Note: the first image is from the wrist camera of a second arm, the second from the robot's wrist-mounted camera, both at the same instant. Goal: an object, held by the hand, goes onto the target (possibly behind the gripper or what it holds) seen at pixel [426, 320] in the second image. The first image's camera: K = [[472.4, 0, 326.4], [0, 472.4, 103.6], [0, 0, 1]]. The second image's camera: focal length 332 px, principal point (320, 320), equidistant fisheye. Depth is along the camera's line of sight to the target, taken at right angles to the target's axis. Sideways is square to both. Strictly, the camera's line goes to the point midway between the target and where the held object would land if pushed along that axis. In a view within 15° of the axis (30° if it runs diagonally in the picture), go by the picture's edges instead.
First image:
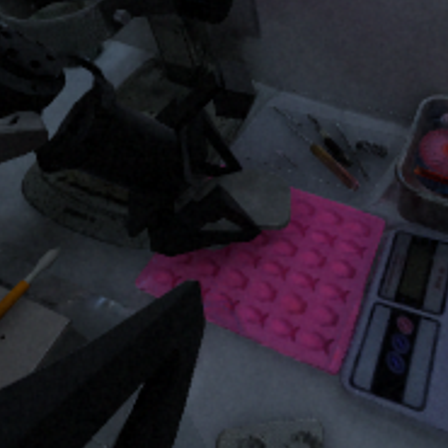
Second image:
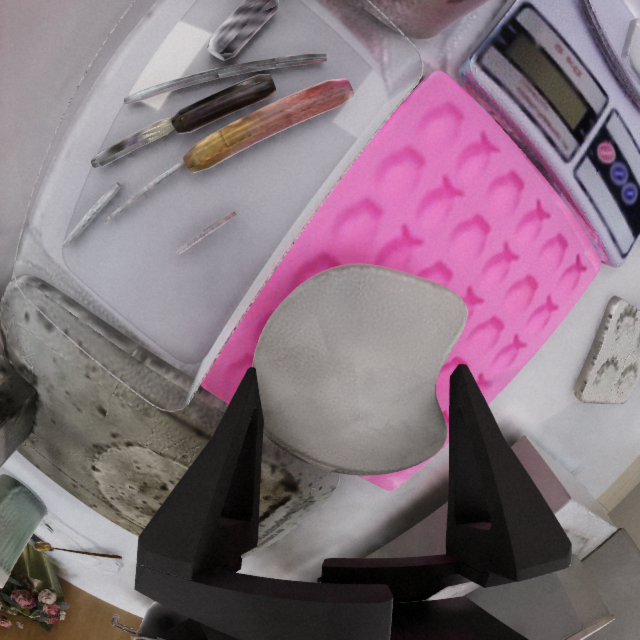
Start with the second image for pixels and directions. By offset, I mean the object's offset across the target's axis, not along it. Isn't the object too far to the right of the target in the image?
No
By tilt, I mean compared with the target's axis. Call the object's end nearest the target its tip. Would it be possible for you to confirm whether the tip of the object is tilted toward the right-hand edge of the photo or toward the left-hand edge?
It is tilted toward the right-hand edge.
